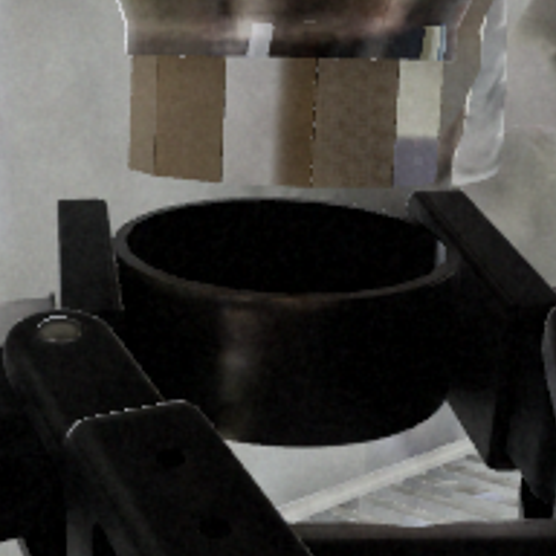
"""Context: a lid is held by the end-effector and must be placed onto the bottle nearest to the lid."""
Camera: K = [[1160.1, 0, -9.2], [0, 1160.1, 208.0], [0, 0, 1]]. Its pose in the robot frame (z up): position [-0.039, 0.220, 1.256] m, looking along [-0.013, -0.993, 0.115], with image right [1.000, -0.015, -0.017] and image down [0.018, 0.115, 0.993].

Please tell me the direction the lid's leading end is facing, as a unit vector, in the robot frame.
[-0.04, 0.16, -0.99]

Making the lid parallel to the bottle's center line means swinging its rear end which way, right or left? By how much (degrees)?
0 deg

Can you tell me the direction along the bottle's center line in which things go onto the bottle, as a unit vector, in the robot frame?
[0.00, 0.00, -1.00]

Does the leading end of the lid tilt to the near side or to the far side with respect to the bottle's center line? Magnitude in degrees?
10 deg to the near side

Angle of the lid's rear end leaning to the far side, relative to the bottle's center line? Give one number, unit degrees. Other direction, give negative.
+10

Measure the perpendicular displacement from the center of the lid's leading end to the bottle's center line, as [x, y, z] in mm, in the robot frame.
[-0.5, -0.2, 0.0]

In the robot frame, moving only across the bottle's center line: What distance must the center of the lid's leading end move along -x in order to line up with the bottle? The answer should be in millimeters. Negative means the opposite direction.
+1

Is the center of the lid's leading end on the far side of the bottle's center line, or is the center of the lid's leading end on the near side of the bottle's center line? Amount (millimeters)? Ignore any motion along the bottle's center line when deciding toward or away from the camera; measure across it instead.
Unclear from this view: probably between 5 mm to the near side and 15 mm to the far side. A closer look or another angle would help.

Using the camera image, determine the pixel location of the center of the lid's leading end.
[280, 241]

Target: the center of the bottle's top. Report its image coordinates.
[279, 173]

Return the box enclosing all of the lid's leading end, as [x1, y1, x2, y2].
[111, 196, 460, 300]

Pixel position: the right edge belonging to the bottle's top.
[438, 178]

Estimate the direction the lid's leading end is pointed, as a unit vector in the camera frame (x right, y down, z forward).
[-0.03, -0.96, -0.27]

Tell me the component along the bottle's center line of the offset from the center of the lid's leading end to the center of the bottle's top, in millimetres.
9

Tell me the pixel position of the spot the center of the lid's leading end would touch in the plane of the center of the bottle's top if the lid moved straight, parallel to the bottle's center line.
[283, 173]

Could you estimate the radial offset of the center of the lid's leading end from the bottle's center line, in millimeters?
1
